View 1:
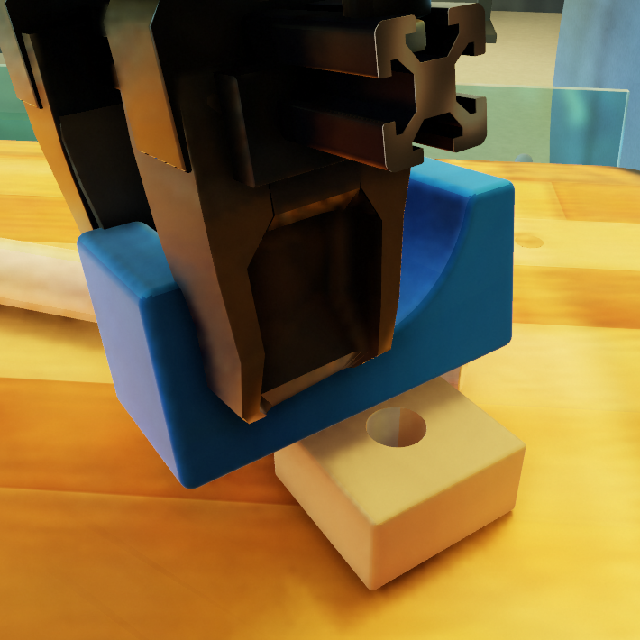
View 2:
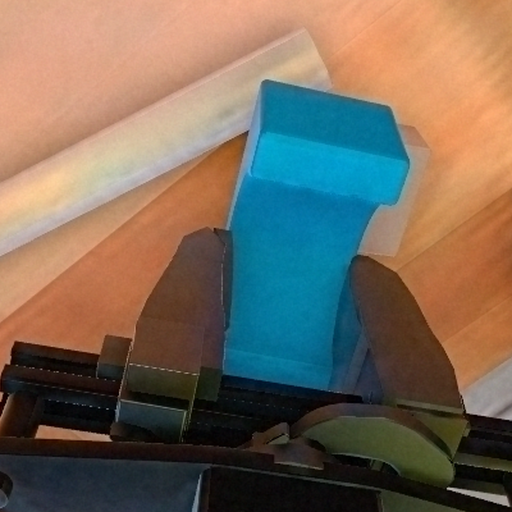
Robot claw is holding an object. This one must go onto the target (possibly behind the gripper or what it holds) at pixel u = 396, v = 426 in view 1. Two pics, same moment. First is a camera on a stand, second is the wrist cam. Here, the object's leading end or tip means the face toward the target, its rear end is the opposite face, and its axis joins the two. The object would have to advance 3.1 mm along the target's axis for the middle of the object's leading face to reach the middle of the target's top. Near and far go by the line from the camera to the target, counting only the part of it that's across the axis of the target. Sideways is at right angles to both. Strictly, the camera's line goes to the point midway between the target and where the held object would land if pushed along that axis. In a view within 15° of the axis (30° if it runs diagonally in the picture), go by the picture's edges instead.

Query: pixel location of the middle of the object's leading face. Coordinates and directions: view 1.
(322, 373)
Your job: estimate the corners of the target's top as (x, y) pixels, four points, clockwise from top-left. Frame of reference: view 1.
(267, 411), (412, 351), (530, 441), (375, 527)
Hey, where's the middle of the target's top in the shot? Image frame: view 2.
(356, 196)
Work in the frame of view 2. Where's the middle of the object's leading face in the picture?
(294, 211)
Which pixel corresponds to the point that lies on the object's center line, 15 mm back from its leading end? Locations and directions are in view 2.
(296, 244)
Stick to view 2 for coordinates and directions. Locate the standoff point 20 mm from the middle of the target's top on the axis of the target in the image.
(377, 238)
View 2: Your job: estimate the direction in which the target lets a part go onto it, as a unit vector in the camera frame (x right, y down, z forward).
[-0.12, -0.47, 0.87]
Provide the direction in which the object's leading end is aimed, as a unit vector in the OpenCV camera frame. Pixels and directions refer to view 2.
[0.01, -0.48, 0.88]
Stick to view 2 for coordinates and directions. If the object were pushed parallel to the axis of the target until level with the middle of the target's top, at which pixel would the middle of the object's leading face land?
(292, 204)
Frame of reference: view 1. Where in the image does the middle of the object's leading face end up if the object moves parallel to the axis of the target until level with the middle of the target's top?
(322, 388)
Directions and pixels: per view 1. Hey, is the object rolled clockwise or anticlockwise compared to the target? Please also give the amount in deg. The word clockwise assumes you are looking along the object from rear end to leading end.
1° clockwise
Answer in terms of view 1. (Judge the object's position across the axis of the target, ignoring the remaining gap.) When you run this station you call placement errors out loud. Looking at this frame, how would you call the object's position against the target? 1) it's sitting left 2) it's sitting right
1
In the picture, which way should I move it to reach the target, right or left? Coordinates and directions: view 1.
right
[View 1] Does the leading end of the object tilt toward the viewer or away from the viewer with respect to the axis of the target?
Toward
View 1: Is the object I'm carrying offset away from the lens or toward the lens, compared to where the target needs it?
It's offset away from the lens.
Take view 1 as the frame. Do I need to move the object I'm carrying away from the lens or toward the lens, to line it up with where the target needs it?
I need to move it toward the lens.
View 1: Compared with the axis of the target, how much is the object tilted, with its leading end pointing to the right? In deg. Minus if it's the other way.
5
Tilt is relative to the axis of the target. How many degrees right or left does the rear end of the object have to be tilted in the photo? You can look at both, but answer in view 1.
5° right.
